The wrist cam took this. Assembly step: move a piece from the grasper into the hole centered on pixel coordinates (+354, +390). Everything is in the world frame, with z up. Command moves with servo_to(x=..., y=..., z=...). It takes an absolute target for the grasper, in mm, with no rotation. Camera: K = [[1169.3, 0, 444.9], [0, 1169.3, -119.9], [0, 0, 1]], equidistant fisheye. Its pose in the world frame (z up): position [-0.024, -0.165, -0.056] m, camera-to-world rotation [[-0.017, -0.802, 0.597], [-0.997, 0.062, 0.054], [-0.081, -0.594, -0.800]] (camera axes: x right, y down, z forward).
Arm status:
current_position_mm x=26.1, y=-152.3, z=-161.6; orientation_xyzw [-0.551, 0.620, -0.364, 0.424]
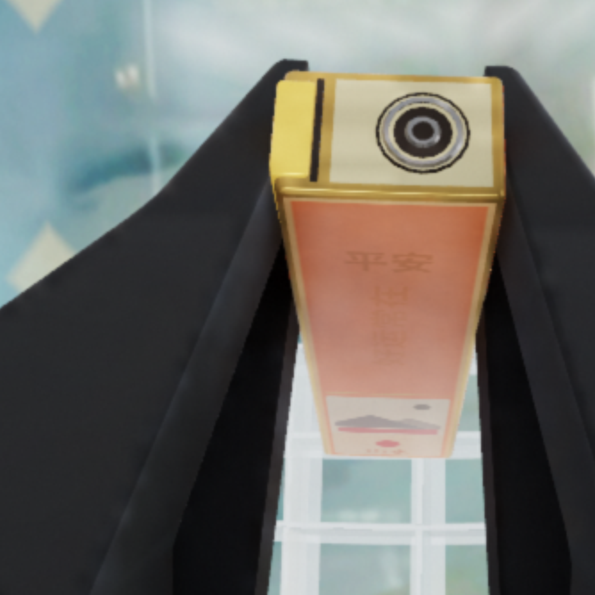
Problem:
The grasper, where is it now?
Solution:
x=26.1, y=-152.3, z=-161.6

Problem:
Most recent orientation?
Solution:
[-0.551, 0.620, -0.364, 0.424]
